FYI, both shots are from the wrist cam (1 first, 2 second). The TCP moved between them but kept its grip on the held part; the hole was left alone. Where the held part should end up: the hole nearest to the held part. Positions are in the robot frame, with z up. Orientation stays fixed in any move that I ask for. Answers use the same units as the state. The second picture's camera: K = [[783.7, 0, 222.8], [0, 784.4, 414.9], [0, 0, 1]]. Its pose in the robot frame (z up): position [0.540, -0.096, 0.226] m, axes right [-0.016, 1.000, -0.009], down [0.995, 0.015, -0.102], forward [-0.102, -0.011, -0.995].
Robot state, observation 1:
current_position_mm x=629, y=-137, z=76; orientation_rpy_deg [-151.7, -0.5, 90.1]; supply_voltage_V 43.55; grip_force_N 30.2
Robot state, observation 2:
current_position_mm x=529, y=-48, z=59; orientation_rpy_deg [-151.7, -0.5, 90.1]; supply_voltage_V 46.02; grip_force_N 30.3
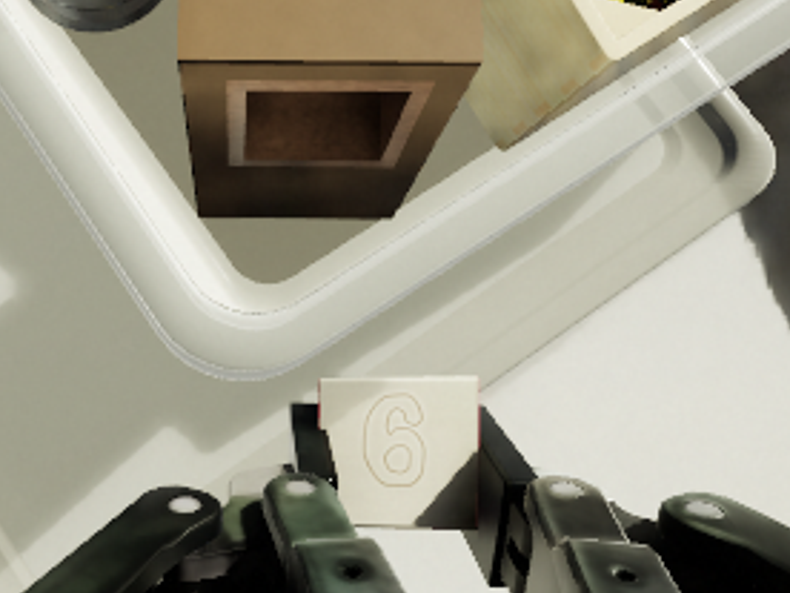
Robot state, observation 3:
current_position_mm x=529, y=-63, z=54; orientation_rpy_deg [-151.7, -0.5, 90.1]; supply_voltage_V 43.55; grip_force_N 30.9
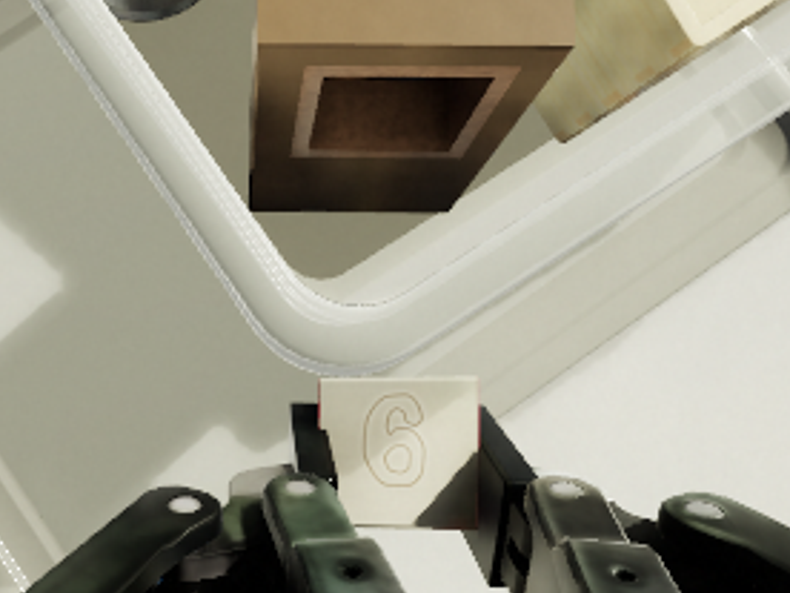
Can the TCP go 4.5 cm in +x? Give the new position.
x=574, y=-63, z=54
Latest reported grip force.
30.9 N
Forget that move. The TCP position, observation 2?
x=529, y=-48, z=59
